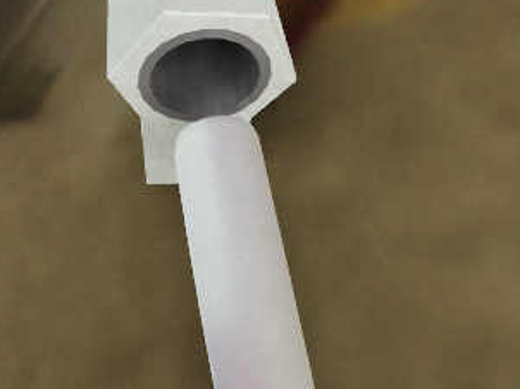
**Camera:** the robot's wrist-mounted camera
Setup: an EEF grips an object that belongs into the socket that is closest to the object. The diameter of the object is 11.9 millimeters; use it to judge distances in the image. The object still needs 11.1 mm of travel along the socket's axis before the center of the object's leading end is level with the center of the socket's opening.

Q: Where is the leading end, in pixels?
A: (214, 133)
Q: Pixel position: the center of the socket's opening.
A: (205, 79)
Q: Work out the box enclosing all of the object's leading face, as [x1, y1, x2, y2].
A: [174, 109, 253, 154]
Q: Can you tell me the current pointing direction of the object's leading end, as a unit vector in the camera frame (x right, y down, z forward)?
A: [-0.21, -0.90, 0.37]
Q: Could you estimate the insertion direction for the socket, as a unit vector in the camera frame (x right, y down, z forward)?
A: [-0.18, -0.87, 0.46]
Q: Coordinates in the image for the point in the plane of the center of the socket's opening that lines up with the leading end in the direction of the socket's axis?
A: (205, 76)
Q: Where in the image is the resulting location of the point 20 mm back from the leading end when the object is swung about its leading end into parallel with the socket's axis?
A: (235, 262)
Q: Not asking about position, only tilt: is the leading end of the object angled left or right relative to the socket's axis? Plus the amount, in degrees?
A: 1° left
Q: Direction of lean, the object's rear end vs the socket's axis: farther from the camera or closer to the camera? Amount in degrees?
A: 5° farther
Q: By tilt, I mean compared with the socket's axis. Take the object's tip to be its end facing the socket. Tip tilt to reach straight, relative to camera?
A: 5° away from the camera.
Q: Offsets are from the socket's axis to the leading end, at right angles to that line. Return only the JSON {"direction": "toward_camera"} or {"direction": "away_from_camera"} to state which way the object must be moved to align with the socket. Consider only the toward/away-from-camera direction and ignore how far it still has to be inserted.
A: {"direction": "away_from_camera"}
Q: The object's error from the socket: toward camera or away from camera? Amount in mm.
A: Toward camera, 0.6 mm.
